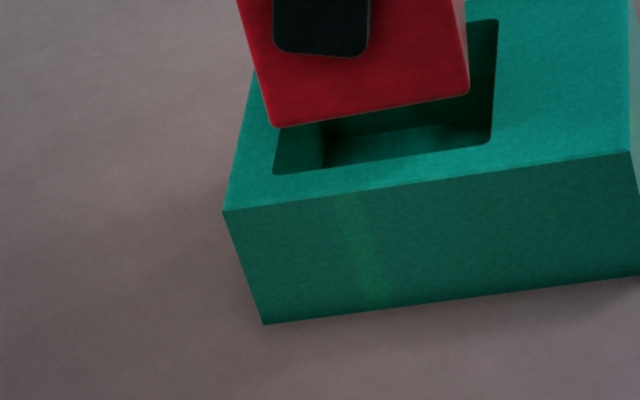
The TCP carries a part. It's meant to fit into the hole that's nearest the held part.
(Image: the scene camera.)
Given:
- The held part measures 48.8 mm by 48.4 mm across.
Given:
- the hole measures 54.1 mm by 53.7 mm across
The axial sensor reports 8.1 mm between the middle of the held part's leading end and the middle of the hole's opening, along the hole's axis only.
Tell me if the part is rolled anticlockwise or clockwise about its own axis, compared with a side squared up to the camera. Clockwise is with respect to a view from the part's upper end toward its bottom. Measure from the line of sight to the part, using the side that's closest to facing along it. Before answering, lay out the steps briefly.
Across its bottom, its midline runs from (276, 81) to (467, 46)
Square to the camera, that would run from (276, 87) to (466, 40)
So it's rolled about 7° clockwise
Answer: clockwise
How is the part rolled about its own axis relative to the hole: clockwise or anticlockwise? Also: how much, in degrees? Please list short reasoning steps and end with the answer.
Across its bottom, its midline runs from (276, 81) to (467, 46)
Matched to the hole, that would run from (276, 76) to (467, 51)
So it's rolled about 6° anticlockwise
Answer: anticlockwise, 6 degrees
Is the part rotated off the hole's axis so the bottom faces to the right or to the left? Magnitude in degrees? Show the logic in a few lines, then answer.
Bottom at (371, 64)
10 mm back along its center line: (362, 29)
If it were straight, that would be at (361, 30)
The difference has a component of 1.9 px to the right
At about 4.12 px/mm, that's 1.9 / 4.12 = 0.5 mm
Its upper end leans asin(0.5 / 10) = 3° that way, so its bottom points to the left
Answer: left, 3 degrees
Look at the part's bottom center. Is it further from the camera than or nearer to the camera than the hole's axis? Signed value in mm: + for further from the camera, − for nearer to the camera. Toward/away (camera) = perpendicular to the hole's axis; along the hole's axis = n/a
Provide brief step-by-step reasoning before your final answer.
Bottom at (371, 64), hole at (388, 94)
Gap along the axis ≈ 8.1 mm
Pushed straight in, it lands at (379, 90)
Its miss has a component of 6.4 px further from the camera
Scale that way ≈ 2.2 px/mm
Offset = 6.4 / 2.2 = 2.9 mm
Answer: +2.9
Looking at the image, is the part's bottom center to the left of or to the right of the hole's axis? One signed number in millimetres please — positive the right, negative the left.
-1.8
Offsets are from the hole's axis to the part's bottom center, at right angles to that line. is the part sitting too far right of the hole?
no
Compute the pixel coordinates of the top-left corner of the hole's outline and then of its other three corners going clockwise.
(296, 50), (499, 17), (490, 143), (270, 176)
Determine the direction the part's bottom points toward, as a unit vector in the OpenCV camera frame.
[0.22, 0.82, 0.53]
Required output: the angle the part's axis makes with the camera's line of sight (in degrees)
61 degrees
